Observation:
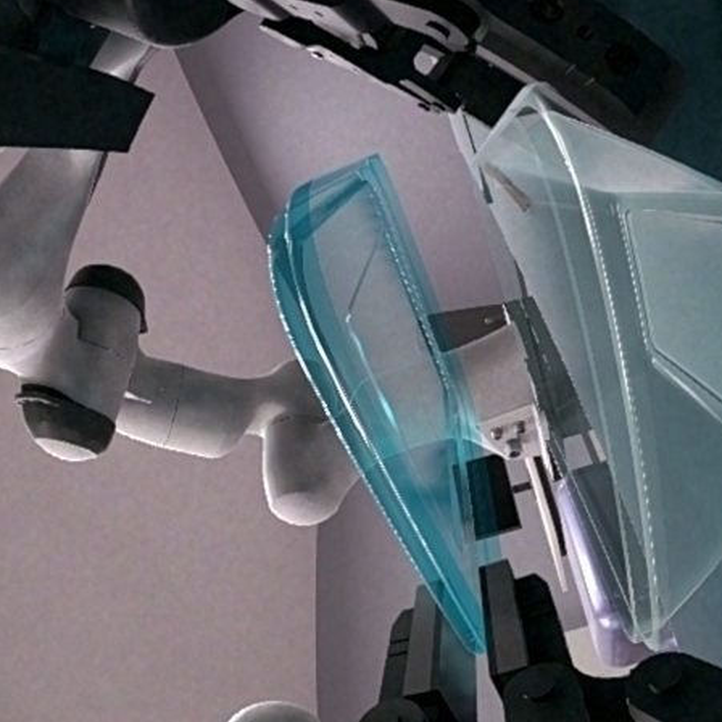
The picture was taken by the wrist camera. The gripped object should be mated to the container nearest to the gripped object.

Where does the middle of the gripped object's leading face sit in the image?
(436, 362)

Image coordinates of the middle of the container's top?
(536, 344)

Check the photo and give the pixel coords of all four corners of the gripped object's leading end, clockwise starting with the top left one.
(274, 193), (381, 150), (476, 403), (529, 702)

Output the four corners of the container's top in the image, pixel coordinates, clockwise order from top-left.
(521, 84), (642, 677), (537, 418), (466, 165)

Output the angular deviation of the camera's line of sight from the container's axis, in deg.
84°

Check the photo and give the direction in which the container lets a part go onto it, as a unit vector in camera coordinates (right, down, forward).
[0.96, -0.28, -0.07]

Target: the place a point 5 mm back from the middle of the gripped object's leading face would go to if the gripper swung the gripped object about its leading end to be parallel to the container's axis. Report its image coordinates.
(419, 367)

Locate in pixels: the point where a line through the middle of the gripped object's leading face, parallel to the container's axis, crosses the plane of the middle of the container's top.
(531, 334)

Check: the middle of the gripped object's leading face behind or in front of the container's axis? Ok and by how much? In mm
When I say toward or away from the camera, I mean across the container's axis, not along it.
Can't tell exactly from this view: somewhere between 7 mm in front and 12 mm behind. A closer look or another angle would help.

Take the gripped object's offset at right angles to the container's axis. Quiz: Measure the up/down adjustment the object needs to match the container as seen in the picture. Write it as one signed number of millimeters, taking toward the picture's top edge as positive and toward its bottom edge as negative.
-3 mm

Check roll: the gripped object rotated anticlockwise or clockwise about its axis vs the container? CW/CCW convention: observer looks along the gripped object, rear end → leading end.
clockwise

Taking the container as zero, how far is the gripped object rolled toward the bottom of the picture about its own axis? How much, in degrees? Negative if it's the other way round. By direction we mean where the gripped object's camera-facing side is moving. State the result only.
+8

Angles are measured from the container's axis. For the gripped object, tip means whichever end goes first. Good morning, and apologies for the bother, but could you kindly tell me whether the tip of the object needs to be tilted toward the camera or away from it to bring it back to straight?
Away

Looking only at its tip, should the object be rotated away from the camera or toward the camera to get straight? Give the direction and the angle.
Away from the camera, 2°

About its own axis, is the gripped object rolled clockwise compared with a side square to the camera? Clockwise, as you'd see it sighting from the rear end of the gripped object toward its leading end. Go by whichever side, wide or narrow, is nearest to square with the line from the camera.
yes
